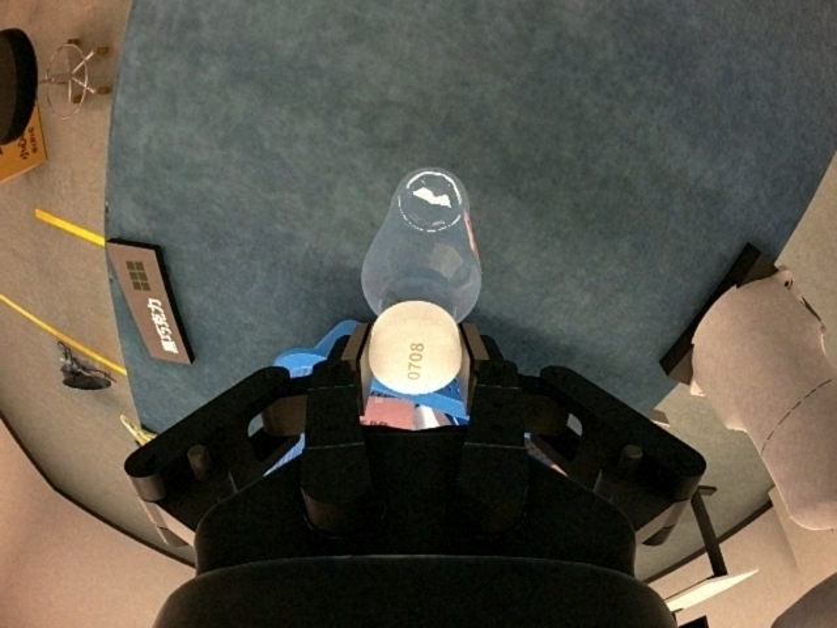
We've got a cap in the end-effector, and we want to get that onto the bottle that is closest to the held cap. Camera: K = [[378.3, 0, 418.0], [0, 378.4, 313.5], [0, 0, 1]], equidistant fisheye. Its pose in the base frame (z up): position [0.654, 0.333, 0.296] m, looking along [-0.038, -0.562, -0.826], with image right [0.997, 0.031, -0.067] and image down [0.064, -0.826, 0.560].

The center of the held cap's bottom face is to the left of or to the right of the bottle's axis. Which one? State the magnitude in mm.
right, 0.5 mm

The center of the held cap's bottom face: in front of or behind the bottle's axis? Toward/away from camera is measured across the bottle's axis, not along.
behind

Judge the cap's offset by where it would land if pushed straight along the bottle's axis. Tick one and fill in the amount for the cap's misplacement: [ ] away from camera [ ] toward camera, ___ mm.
Away from camera, 4.6 mm

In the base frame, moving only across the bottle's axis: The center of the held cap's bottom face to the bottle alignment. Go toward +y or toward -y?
+y

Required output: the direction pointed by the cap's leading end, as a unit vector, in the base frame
[-0.08, -0.04, -1.00]

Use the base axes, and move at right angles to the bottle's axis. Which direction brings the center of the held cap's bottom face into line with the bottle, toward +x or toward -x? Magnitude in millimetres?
-x, 0.1 mm

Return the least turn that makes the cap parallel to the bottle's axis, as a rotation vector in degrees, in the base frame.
[2, -4, 0]

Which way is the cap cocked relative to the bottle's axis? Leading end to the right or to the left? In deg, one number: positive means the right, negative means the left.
-4

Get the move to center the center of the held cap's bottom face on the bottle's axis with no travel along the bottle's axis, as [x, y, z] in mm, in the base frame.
[-0.1, 4.6, 0.0]
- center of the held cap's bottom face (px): (415,336)
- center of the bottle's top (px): (415,321)
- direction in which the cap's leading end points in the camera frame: [-0.01, -0.53, 0.85]
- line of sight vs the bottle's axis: 36°
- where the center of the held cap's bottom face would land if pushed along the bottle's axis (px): (415,330)
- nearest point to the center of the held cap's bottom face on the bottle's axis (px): (415,327)
